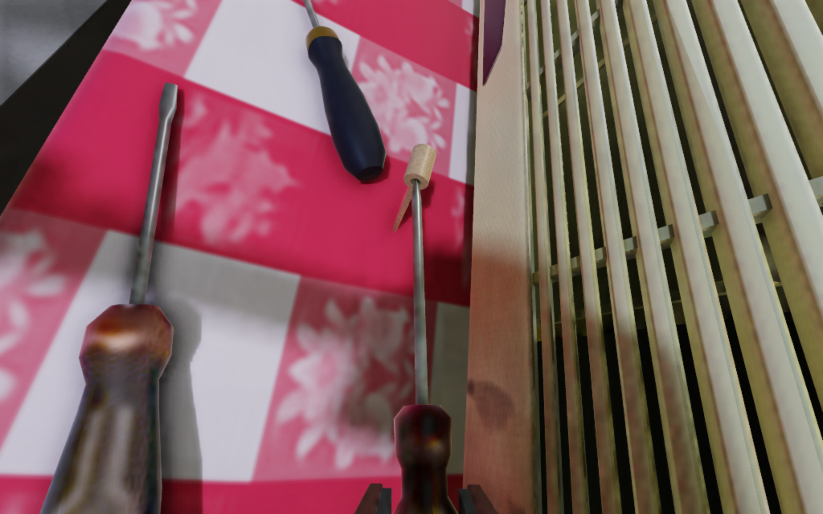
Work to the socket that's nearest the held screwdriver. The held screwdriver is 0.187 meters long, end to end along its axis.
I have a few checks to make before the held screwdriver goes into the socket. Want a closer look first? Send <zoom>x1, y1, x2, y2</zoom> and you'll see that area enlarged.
<zoom>350, 150, 450, 250</zoom>
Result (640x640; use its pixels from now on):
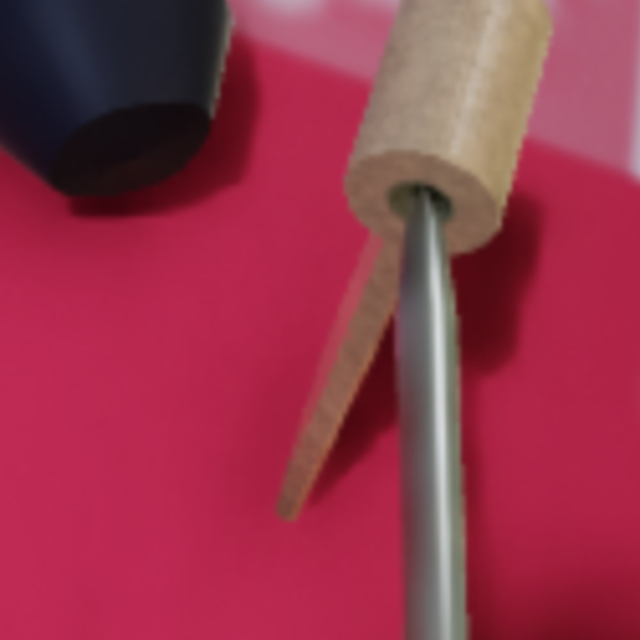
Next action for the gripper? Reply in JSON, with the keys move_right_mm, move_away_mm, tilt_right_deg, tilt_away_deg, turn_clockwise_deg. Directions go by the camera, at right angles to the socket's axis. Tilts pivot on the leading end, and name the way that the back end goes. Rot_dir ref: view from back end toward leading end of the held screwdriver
{"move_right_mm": 0.2, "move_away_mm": 1.9, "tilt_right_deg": -14, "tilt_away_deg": 3, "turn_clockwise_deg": 0}
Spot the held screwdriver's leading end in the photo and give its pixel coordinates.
[422, 191]
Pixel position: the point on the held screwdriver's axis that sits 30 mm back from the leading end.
[432, 526]
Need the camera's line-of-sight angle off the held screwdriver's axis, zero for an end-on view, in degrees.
52°
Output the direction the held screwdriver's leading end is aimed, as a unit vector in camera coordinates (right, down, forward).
[-0.02, -0.90, 0.43]
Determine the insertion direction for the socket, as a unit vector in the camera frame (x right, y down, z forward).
[0.24, -0.88, 0.42]
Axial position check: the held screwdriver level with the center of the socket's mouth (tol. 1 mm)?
Yes
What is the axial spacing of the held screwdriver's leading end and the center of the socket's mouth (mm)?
0.2 mm
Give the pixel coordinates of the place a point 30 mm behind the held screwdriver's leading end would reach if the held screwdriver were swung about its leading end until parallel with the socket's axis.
[327, 517]
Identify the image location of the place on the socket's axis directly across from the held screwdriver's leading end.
[420, 206]
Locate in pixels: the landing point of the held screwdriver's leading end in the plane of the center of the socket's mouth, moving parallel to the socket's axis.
[423, 189]
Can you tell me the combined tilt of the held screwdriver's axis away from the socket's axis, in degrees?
15°
